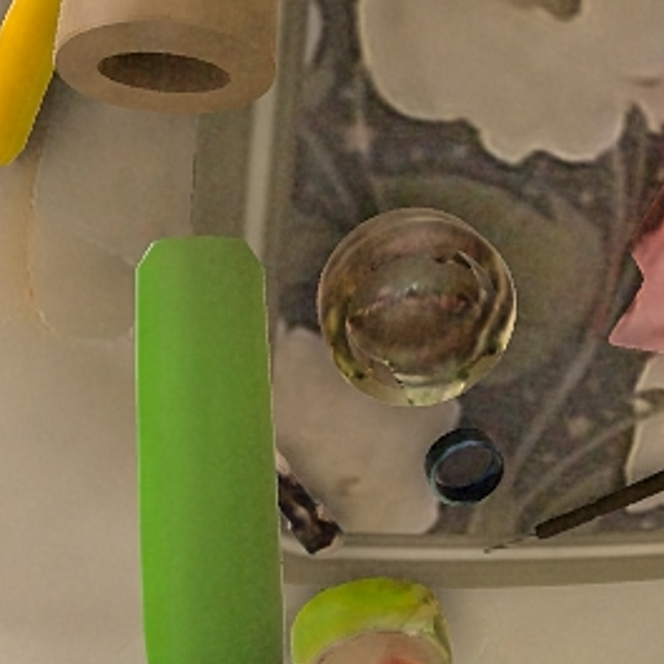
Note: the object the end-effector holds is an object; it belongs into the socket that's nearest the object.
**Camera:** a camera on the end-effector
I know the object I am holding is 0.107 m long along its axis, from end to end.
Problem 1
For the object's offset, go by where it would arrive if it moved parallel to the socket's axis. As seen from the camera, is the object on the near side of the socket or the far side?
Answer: near
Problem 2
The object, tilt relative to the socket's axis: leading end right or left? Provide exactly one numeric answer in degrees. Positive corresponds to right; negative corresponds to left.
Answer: -6
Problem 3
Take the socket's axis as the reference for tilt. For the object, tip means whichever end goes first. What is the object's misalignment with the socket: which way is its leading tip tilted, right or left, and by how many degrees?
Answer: Left, 6 degrees
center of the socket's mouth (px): [163, 73]
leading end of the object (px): [199, 243]
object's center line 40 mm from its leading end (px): [212, 565]
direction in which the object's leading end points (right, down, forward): [-0.04, -1.00, 0.07]
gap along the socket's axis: 24.1 mm
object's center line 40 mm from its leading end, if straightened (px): [180, 564]
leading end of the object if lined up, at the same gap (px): [148, 244]
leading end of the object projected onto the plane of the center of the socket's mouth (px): [212, 67]
